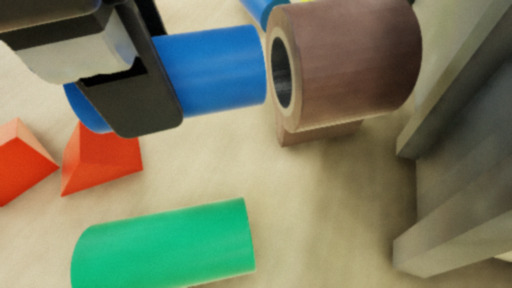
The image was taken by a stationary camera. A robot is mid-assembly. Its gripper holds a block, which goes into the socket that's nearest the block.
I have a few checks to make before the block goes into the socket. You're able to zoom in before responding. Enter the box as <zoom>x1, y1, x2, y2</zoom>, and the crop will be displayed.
<zoom>130, 0, 370, 240</zoom>
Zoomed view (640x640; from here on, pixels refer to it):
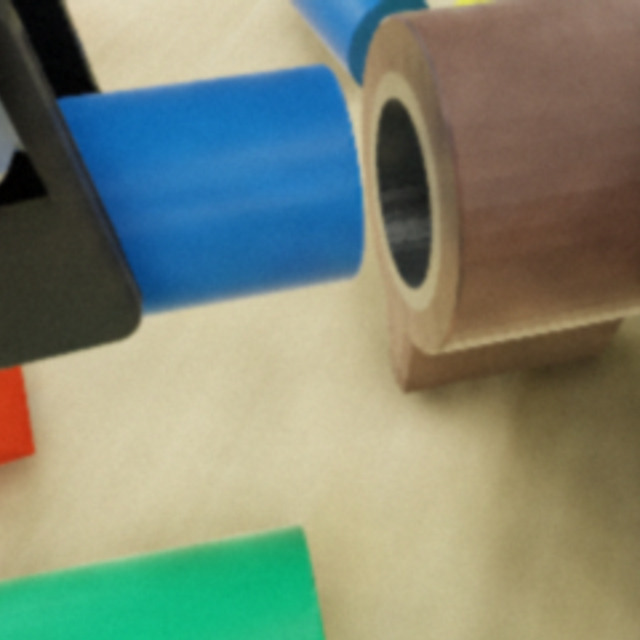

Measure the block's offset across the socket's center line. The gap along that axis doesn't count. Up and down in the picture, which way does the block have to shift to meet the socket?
Down

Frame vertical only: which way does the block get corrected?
Toward the bottom

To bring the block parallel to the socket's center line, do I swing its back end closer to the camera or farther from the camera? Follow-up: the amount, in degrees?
0°

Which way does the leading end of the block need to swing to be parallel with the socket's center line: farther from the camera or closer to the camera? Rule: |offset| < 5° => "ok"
ok

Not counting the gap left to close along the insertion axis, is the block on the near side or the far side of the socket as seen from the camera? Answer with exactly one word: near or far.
near

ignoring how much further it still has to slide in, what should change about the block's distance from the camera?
make it farther

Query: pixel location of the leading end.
x=340, y=177

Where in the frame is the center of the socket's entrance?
x=401, y=197

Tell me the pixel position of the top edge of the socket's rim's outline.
x=388, y=98

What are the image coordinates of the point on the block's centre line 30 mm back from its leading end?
x=126, y=210

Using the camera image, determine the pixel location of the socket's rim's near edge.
x=429, y=194

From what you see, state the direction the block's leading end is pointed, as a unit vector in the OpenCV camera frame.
[0.97, -0.19, 0.13]

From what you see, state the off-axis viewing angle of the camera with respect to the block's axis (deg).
79°

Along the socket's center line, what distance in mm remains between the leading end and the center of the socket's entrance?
12.7 mm

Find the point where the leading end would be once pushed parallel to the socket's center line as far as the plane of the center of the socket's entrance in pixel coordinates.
x=424, y=163

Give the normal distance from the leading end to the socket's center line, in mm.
15.6 mm
